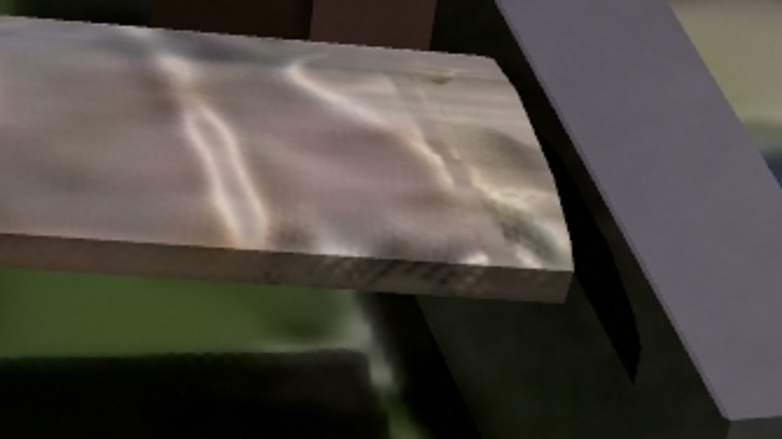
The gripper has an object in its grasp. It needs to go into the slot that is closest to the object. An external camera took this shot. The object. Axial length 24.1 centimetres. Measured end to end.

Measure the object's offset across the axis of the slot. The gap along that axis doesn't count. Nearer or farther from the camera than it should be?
farther
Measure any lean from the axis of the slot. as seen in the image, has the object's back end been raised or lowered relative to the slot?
it's been raised.
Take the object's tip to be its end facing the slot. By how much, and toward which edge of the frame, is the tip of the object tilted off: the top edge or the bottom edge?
7° toward the bottom edge
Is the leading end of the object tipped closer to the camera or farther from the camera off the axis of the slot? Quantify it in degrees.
0 degrees
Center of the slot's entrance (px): [577, 233]
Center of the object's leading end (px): [526, 162]
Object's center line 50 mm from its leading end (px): [120, 131]
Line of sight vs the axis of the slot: 70 degrees
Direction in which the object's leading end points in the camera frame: [0.92, 0.04, 0.38]
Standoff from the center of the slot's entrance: 4 mm
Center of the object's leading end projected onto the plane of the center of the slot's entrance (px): [558, 160]
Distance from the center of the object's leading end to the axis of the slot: 10 mm
